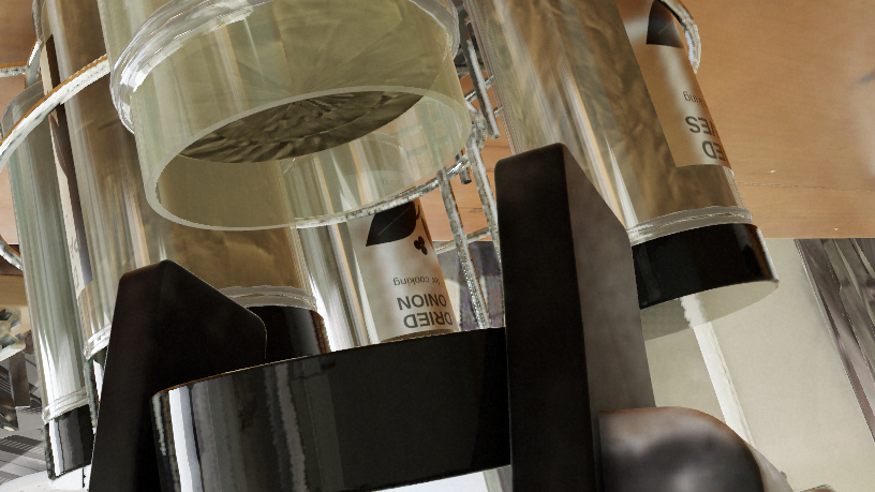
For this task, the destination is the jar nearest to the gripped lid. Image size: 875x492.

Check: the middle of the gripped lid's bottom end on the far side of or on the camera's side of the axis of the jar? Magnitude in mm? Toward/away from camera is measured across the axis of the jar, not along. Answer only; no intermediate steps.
5.1 mm to the camera's side

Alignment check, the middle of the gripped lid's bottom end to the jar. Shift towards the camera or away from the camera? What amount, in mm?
5.1 mm away

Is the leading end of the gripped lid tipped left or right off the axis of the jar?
Right

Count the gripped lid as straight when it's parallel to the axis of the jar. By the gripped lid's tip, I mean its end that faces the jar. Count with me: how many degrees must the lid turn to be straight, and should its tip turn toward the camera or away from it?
6 degrees, away from the camera.

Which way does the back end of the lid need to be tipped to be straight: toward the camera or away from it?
The back end needs to be tipped toward the camera.

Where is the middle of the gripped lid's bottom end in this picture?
[359, 364]

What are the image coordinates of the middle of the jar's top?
[312, 167]

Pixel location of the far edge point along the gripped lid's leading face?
[363, 375]

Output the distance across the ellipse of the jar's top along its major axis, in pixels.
334

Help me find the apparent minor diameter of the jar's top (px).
126

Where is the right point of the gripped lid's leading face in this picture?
[561, 329]

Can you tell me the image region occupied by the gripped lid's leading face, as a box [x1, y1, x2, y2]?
[148, 322, 564, 400]

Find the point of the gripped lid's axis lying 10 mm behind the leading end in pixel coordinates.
[374, 457]

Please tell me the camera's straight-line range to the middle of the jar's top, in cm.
11.8 cm

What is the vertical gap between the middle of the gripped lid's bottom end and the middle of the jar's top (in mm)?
25.7

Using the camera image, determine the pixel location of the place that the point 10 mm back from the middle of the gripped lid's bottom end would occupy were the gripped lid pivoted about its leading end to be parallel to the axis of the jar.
[381, 455]

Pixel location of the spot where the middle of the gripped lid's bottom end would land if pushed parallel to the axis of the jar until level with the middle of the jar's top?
[307, 151]

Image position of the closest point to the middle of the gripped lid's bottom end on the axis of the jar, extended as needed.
[361, 371]
